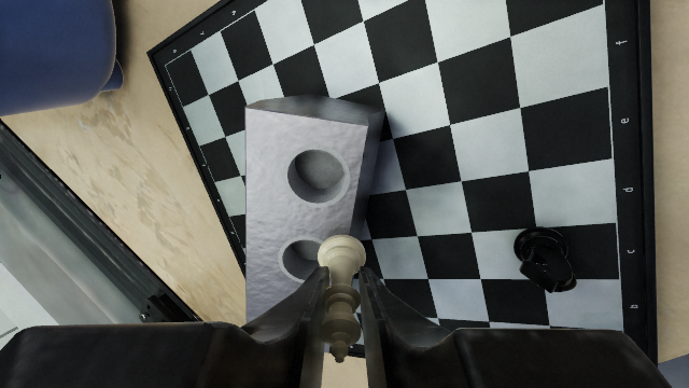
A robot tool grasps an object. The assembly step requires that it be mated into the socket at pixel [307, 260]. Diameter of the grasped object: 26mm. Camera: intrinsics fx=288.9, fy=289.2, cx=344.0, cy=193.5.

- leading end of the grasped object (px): (341, 253)
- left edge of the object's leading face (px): (318, 250)
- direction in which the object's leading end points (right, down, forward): [0.01, -0.44, 0.90]
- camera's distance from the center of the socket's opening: 17.2 cm
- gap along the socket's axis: 3.9 mm
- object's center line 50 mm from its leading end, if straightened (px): (336, 331)
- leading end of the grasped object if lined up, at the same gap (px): (306, 265)
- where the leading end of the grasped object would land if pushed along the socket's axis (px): (342, 249)
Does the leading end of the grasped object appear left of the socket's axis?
no
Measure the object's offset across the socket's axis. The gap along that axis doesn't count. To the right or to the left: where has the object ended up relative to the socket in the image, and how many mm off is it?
To the right, 18.5 mm
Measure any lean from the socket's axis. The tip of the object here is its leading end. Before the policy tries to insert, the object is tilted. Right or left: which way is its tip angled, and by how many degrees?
Left, 2.0 degrees
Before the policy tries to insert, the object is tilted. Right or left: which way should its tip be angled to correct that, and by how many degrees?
Right, 2.0 degrees
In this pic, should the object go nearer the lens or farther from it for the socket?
Farther
